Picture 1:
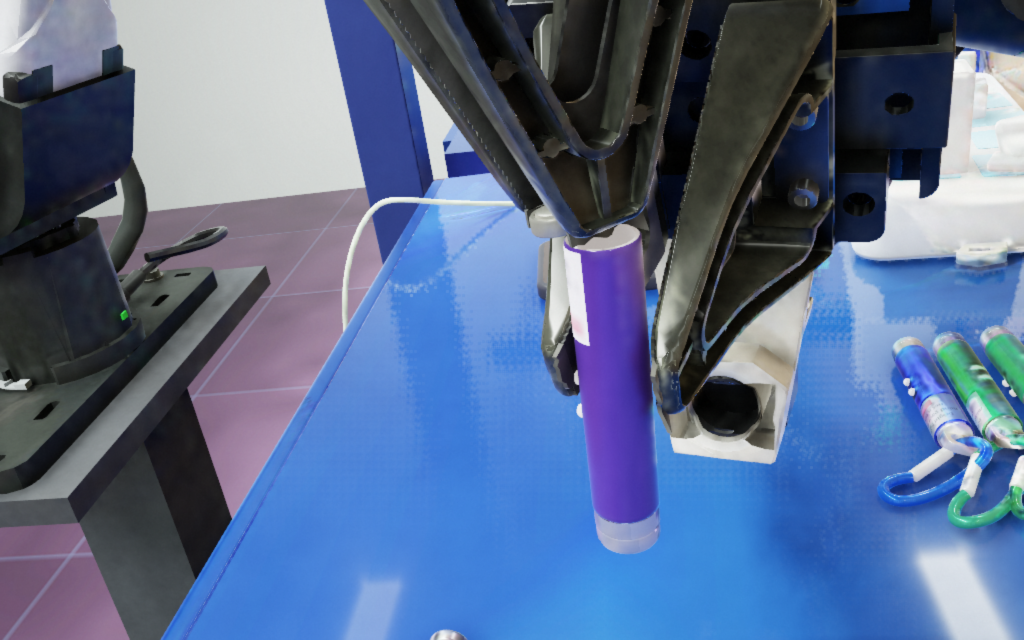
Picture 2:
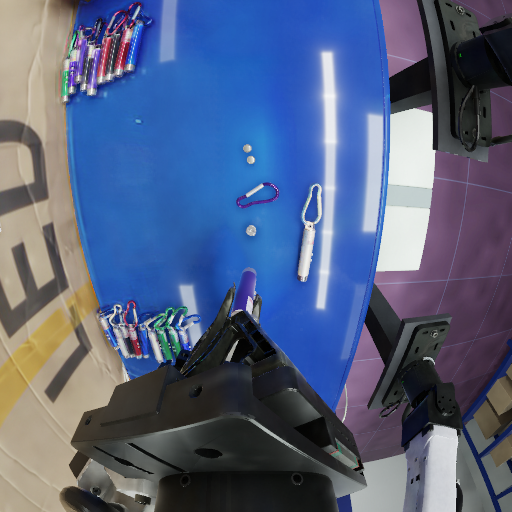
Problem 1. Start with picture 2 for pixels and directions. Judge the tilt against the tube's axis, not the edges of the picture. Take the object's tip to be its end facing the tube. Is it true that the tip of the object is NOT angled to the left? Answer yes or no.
no
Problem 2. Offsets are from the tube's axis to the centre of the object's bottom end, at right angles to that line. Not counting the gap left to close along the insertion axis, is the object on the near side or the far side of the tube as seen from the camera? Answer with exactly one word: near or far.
near
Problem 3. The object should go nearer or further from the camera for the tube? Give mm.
Further, 1.5 mm.
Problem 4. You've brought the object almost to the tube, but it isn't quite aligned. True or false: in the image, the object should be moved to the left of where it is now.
True
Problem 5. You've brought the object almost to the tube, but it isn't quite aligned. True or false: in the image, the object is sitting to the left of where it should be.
False
